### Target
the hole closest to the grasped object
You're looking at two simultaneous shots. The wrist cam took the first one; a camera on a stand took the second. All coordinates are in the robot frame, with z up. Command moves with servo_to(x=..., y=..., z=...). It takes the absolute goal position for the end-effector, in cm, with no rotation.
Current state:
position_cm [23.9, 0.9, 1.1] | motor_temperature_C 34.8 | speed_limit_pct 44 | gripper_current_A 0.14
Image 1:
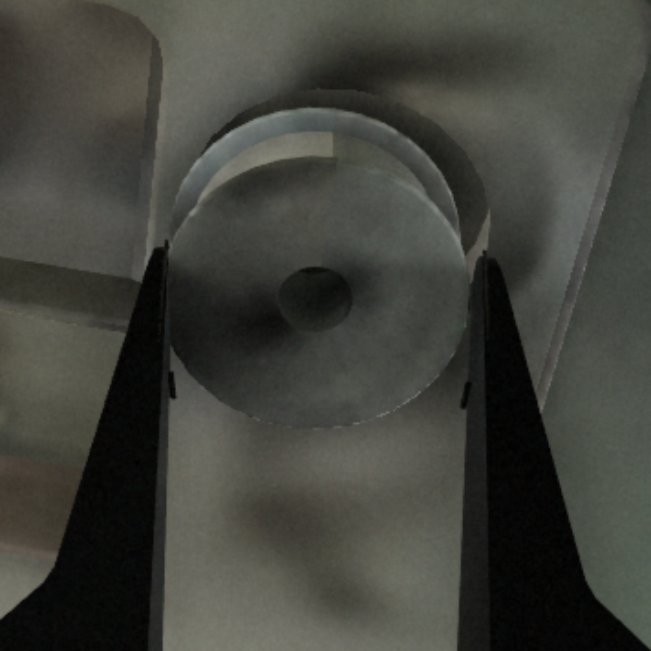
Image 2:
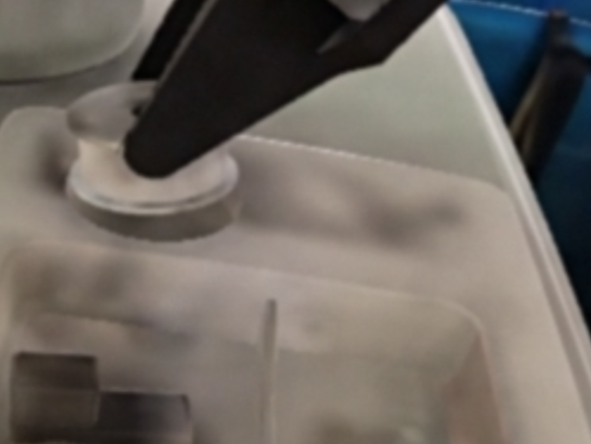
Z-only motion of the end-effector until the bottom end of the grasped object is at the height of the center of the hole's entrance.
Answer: servo_to(x=23.9, y=0.9, z=0.7)

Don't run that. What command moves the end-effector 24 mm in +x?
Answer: servo_to(x=26.3, y=0.9, z=1.1)

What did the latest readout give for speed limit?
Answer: 44%
